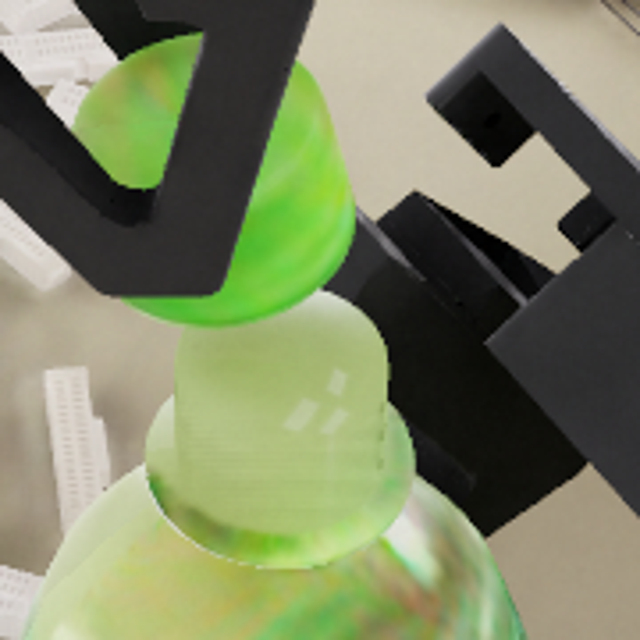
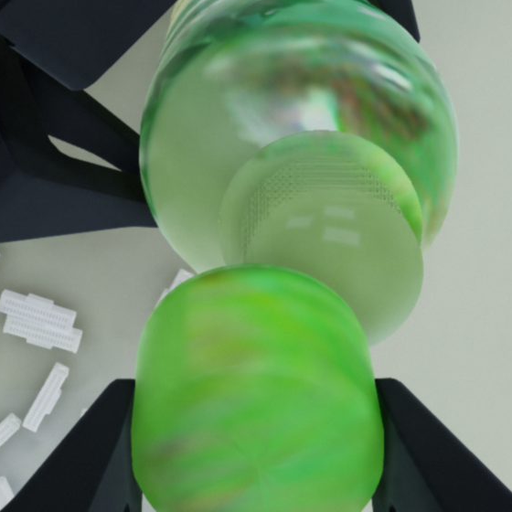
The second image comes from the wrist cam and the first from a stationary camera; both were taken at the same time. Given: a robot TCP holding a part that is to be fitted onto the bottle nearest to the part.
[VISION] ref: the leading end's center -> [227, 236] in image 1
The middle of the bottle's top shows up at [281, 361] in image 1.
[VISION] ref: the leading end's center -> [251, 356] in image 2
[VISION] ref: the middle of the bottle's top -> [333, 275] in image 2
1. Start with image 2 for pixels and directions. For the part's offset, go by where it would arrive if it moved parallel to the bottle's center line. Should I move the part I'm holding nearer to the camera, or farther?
I should move it nearer.
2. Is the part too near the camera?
No
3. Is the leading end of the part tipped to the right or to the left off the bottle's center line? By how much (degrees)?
2° right
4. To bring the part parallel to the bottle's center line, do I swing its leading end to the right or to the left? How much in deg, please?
2° left
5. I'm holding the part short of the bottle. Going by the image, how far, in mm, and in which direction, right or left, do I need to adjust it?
12.4 mm, right
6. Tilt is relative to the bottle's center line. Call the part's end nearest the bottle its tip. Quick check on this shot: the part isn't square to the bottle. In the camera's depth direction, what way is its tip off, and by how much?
Toward the camera, 11°
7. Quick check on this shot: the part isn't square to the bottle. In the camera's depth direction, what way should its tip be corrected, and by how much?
Away from the camera, 11°
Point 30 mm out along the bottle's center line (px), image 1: [289, 179]
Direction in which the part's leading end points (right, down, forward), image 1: [0.16, 0.69, 0.70]
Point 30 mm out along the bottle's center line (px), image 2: [366, 388]
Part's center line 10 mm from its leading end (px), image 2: [254, 410]
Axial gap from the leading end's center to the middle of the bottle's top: 7.2 mm
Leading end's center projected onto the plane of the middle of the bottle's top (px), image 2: [250, 331]
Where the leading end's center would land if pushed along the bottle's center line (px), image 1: [225, 279]
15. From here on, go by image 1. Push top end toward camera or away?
toward
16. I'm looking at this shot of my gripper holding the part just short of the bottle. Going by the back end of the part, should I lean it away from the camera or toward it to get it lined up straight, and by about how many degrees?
Toward the camera, 2°
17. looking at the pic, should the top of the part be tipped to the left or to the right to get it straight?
right
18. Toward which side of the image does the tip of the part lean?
Right
